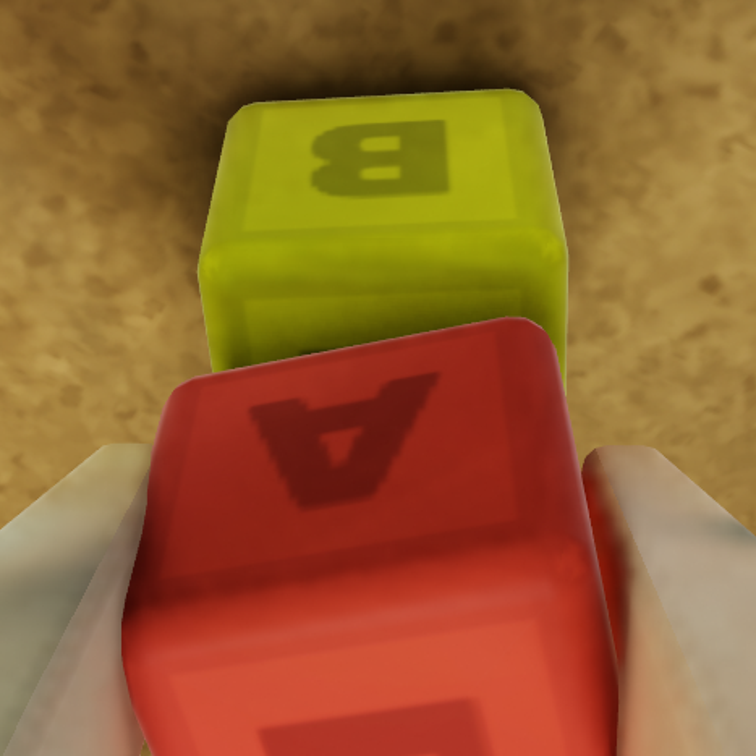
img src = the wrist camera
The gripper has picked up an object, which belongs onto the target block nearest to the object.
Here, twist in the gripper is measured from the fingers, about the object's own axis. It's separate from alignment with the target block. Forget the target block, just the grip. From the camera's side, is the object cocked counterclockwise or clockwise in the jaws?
counterclockwise

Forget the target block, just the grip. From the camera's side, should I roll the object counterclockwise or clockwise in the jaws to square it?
clockwise

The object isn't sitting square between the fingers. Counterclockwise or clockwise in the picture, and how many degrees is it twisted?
Counterclockwise, 12.5°

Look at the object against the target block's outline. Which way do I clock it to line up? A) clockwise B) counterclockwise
A

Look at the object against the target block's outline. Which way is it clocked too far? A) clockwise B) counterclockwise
B

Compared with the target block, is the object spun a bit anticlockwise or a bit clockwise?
anticlockwise

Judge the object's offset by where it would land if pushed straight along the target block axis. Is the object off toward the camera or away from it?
away

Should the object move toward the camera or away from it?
toward

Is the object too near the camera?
No

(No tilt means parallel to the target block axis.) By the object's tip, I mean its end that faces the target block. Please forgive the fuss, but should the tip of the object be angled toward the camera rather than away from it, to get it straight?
Yes

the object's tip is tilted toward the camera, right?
no
